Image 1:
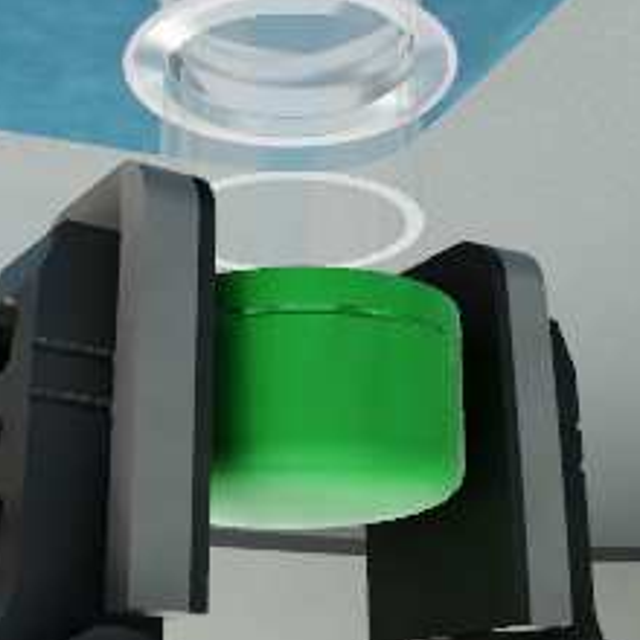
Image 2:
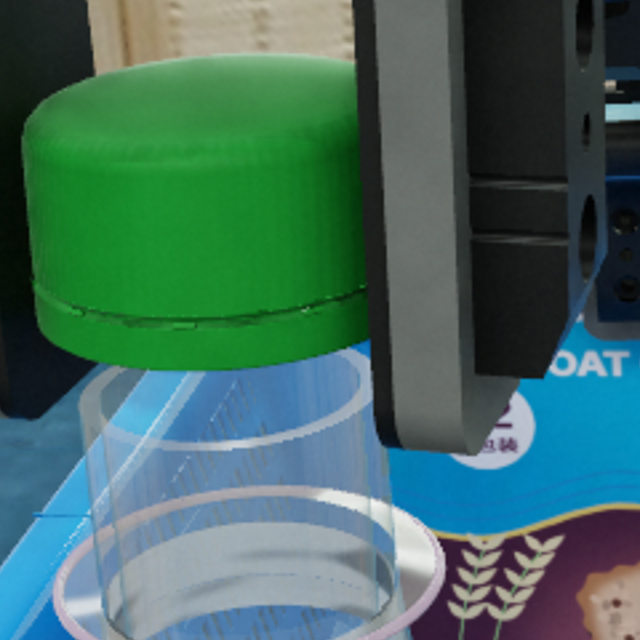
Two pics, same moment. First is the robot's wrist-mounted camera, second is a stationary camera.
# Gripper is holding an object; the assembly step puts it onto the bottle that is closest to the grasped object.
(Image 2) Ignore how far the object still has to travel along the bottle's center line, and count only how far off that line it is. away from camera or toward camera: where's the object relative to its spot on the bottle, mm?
toward camera, 3 mm
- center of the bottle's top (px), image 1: (290, 227)
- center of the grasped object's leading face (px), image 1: (294, 323)
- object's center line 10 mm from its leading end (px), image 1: (295, 427)
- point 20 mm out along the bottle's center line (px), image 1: (290, 435)
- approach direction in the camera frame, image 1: [0.02, -0.86, 0.51]
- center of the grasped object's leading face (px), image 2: (228, 300)
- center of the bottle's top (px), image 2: (228, 388)
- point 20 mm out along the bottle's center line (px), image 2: (203, 154)
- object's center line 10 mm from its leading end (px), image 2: (218, 180)
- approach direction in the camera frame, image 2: [0.11, 0.95, 0.29]
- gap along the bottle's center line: 9 mm
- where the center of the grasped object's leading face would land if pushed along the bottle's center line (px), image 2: (238, 400)
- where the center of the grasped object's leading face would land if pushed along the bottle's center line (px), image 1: (294, 238)

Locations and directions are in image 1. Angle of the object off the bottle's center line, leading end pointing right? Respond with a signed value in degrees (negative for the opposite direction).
-1
